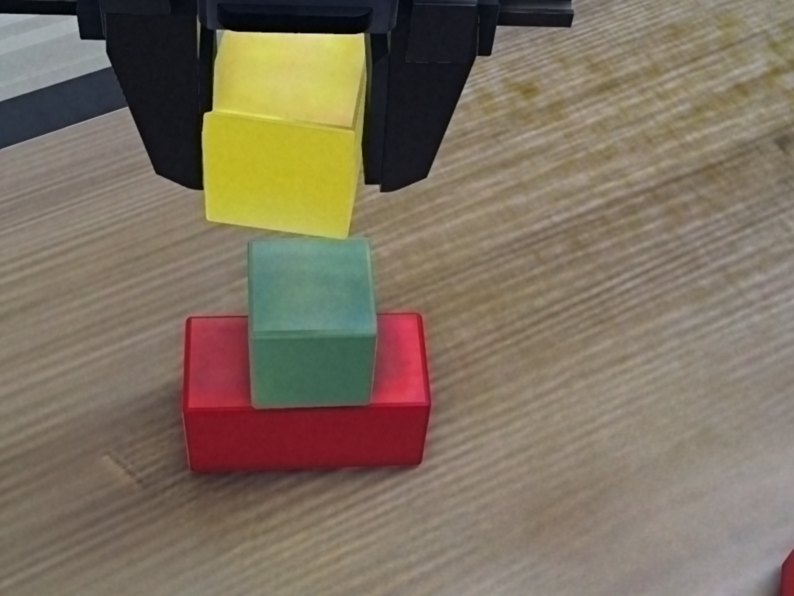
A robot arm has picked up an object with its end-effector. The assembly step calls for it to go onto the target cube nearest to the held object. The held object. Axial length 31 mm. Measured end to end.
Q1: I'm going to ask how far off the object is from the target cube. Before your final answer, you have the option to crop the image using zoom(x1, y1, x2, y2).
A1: zoom(100, 20, 510, 430)
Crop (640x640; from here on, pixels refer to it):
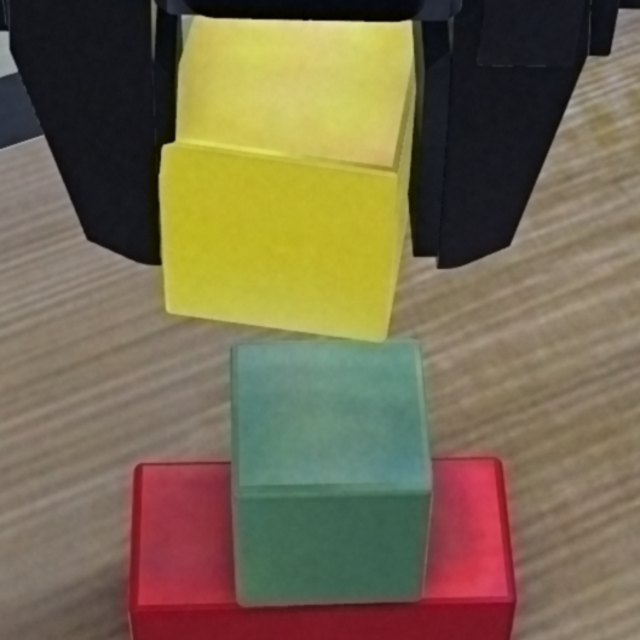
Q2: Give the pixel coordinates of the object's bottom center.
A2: (293, 250)
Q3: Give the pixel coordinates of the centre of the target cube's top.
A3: (329, 411)
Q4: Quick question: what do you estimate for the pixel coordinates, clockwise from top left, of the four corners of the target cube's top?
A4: (229, 337), (421, 334), (435, 490), (230, 495)
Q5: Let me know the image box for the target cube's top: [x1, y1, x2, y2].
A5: [229, 334, 435, 495]
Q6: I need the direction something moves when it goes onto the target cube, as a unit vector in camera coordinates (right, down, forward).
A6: [-0.07, 0.61, 0.79]
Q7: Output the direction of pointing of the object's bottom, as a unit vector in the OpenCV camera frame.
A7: [-0.09, 0.61, 0.79]
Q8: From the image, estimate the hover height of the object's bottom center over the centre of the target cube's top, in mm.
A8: 33.4
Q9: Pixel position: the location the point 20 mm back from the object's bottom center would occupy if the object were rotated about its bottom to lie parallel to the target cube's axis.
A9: (292, 139)
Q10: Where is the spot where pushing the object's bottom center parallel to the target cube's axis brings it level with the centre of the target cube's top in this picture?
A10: (293, 406)
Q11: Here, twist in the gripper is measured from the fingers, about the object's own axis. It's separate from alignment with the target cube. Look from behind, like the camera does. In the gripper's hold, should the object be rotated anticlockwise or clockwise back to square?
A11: It should be rotated anticlockwise by 10.1 degrees.
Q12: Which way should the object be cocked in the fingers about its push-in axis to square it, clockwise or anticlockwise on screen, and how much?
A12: anticlockwise, 10.1°
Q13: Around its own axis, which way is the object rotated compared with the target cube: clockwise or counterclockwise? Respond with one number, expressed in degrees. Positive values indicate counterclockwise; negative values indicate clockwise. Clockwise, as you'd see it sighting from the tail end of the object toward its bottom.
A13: -10.9
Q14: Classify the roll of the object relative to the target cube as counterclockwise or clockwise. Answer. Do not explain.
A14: clockwise
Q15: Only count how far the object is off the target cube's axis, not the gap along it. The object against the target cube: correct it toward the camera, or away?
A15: toward the camera
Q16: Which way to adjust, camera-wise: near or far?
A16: Near.
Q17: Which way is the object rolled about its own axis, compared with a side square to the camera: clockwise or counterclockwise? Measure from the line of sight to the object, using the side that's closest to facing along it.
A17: clockwise
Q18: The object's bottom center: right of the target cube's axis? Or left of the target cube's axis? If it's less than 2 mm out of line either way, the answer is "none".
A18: left
